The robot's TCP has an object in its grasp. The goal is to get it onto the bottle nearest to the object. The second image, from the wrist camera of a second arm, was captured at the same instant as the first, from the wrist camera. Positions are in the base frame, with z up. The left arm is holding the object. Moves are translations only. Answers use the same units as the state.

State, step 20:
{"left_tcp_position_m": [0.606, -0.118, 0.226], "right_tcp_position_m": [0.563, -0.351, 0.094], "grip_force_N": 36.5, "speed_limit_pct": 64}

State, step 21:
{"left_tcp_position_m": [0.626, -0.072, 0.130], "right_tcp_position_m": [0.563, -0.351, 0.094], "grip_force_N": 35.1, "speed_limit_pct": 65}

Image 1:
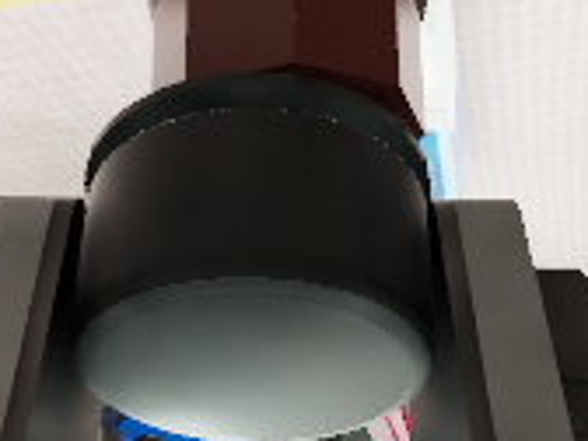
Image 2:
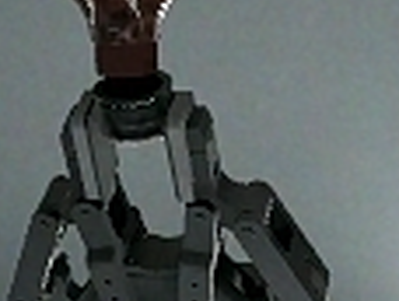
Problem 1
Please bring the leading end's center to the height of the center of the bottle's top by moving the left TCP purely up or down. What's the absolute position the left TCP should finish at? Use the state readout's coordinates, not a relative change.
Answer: [0.626, -0.072, 0.125]

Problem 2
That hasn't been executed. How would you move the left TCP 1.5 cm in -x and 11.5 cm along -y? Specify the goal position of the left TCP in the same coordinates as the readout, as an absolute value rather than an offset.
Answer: [0.611, -0.187, 0.130]

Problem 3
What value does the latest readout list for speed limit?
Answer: 65%
